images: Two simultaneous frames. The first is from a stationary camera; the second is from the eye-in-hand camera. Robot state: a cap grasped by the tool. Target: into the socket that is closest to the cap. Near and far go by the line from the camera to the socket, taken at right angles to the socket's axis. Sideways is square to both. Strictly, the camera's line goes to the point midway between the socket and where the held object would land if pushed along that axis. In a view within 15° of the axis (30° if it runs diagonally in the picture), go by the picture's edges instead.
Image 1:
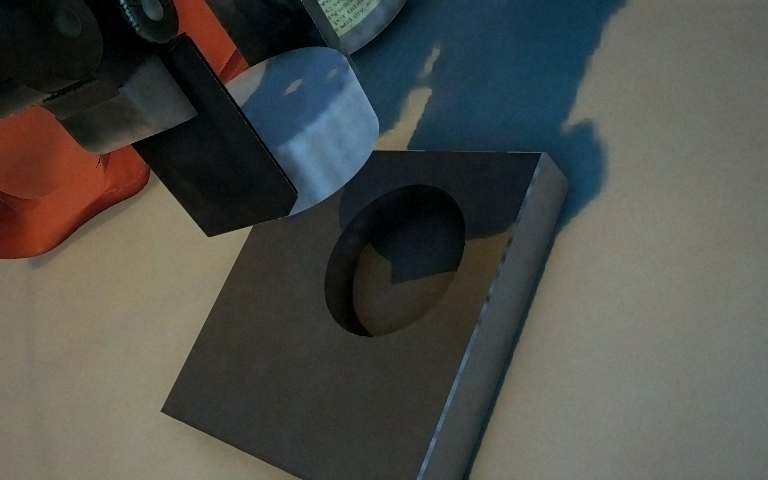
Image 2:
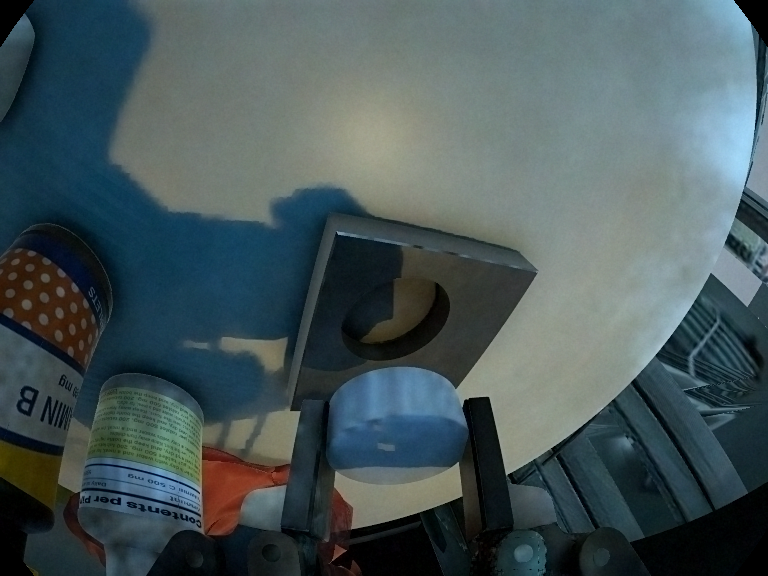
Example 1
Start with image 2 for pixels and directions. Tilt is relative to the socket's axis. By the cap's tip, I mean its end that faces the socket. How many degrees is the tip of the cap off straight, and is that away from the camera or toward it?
12°, away from the camera

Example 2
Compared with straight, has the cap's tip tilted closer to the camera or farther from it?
Farther from the camera.
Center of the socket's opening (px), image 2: (397, 323)

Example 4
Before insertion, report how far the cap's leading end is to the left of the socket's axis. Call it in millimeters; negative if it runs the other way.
12.1
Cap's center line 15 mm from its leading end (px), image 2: (399, 455)
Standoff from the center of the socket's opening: 30.5 mm
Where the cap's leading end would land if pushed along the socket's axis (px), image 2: (368, 340)
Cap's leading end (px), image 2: (394, 412)
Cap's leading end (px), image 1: (298, 157)

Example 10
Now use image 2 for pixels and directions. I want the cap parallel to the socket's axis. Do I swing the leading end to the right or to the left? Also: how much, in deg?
Left, 9 deg

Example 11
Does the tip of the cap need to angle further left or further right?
Further left

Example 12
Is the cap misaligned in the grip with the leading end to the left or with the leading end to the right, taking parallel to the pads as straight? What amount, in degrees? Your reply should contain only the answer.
Left, 6 deg
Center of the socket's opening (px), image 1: (391, 257)
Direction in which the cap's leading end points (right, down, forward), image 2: [-0.08, -0.50, 0.86]
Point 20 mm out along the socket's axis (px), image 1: (339, 215)

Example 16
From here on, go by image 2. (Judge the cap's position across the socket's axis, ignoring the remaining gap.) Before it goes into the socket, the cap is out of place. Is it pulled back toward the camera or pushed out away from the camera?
Pushed out

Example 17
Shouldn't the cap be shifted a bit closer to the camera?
Yes
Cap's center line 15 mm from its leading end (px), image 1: (264, 104)
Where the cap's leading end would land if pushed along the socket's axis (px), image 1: (377, 223)
